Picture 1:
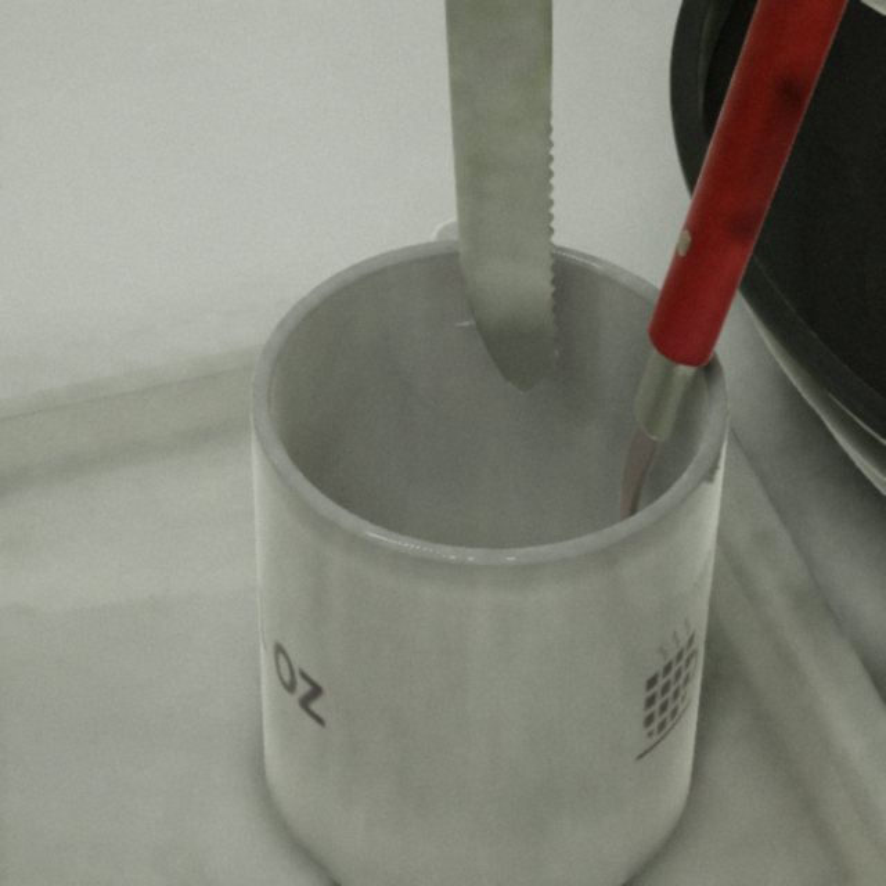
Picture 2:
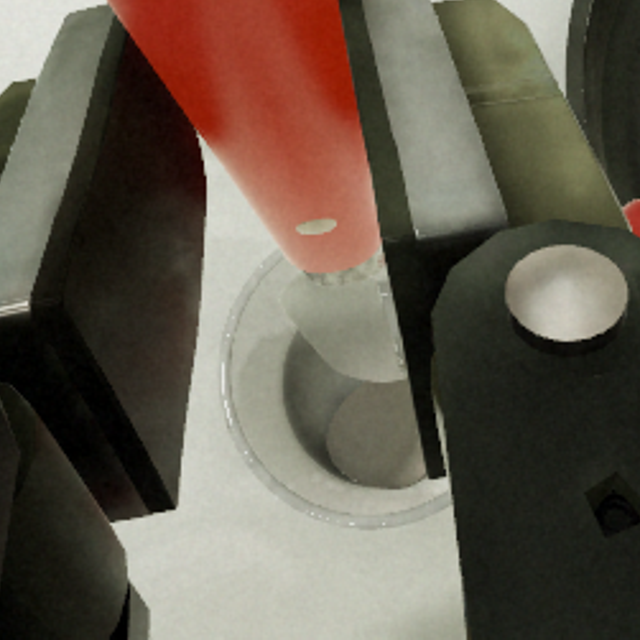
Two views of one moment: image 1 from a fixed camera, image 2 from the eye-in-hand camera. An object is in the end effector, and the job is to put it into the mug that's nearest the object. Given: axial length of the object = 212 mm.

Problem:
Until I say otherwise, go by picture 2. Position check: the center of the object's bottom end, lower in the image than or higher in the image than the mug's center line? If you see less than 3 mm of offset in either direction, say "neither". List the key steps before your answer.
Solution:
Leading end at (387,379), mug at (368,364)
Gap along the axis ≈ 2.5 mm
Pushed straight in, it lands at (387,380)
Its miss has a component of 16.5 px toward the bottom of the picture
Scale that way ≈ 3.89 px/mm
Offset = 16.5 / 3.89 = 4.2 mm
Final answer: Lower

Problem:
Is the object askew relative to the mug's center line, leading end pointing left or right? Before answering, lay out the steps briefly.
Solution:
Leading end at (387,379)
50 mm back along its center line: (370,341)
If it were straight, that would be at (377,366)
The difference has a component of 7.5 px left
At about 4.73 px/mm, that's 7.5 / 4.73 = 1.6 mm
Its top leans asin(1.6 / 50) = 2° that way, so its leading end points right
Final answer: Right

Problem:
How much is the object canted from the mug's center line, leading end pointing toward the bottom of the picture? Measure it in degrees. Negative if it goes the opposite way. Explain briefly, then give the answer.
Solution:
Leading end at (387,379)
50 mm back along its center line: (370,341)
If it were straight, that would be at (377,366)
The difference has a component of 25.2 px toward the top of the picture
At about 4.86 px/mm, that's 25.2 / 4.86 = 5.2 mm
Its top leans asin(5.2 / 50) = 6° that way, so its leading end points toward the bottom of the picture
Final answer: 6
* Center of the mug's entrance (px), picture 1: (490,389)
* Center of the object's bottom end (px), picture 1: (526,390)
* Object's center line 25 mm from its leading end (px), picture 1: (522,270)
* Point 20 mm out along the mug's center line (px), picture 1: (493,300)
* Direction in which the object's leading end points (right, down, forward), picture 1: [0.04, 0.78, 0.62]
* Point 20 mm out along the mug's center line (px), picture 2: (363,358)
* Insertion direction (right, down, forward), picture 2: [0.06, 0.32, 0.95]
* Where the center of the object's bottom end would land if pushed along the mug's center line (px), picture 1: (525,401)

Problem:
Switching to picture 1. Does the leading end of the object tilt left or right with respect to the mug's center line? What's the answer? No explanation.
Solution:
Right

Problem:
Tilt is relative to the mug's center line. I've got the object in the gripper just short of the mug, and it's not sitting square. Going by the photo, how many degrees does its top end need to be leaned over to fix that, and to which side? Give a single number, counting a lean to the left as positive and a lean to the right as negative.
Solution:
-3°

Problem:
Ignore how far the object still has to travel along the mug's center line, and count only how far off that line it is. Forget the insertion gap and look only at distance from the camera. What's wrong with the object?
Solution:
Too close to the camera.
